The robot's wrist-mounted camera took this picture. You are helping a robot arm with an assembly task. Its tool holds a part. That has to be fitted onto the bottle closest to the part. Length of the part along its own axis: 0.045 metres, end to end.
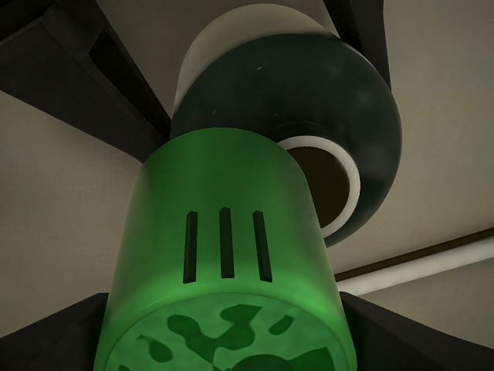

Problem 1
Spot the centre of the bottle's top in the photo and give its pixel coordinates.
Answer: (303, 192)
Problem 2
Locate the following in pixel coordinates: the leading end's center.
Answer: (220, 208)
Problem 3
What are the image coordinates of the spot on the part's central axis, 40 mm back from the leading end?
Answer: (226, 358)
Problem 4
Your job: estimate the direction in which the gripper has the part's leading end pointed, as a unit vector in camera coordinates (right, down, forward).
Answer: [-0.06, -0.51, 0.86]
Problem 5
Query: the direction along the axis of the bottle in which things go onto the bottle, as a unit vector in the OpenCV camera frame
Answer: [-0.07, -0.38, 0.92]
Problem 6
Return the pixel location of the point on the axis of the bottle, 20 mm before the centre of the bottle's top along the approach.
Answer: (320, 234)
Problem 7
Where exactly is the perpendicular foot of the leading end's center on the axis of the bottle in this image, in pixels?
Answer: (309, 206)
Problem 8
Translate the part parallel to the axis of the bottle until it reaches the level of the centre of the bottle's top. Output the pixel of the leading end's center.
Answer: (219, 194)
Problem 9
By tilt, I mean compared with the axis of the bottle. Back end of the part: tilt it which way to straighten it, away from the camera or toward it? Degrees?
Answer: Toward the camera, 8°
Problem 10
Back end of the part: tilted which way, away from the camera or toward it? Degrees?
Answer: Away from the camera, 8°
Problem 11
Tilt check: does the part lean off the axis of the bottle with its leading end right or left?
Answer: Right
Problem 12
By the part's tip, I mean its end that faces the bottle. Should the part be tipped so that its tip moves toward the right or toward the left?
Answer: Its tip should move toward the left.
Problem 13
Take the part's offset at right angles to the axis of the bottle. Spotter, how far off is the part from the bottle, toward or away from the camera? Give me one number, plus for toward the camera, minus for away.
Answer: +4.2 mm
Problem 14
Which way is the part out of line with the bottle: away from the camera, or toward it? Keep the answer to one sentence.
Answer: It is out of line toward the camera.
